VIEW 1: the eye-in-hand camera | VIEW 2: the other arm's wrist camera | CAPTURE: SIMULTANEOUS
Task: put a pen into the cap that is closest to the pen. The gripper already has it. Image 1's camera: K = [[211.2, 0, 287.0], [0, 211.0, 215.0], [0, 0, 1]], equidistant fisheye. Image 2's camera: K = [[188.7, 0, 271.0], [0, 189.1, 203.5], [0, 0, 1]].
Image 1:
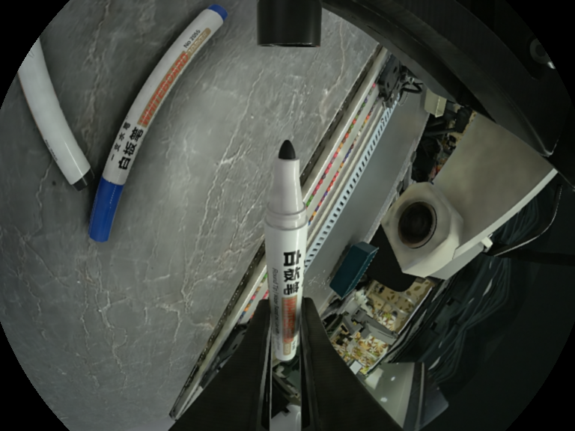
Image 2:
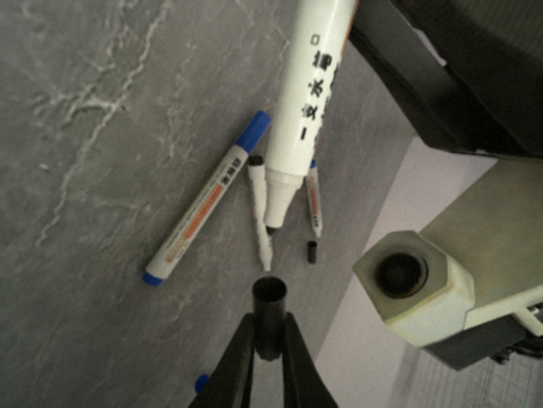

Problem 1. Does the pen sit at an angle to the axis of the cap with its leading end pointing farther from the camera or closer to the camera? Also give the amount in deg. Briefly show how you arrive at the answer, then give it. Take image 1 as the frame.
Leading end at (287, 139)
50 mm back along its center line: (285, 277)
If it were straight, that would be at (285, 256)
The difference has a component of 22.7 px closer to the camera
At about 2.08 px/mm, that's 22.7 / 2.08 = 10.9 mm
Its rear end leans asin(10.9 / 50) = 13° that way, so its leading end points farther from the camera
Answer: 13° farther
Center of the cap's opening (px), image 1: (288, 45)
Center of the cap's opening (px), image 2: (269, 288)
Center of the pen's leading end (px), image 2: (269, 235)
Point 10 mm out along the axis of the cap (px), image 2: (269, 268)
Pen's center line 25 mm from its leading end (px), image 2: (286, 165)
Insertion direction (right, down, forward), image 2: [0.00, 0.94, 0.35]
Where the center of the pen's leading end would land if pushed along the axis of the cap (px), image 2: (269, 288)
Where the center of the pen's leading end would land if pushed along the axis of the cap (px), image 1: (288, 45)

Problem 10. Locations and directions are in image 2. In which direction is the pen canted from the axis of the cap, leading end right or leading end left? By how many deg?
13° left

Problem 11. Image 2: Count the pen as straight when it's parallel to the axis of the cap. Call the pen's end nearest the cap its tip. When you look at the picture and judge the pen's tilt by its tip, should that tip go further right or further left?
The tip should go further right.
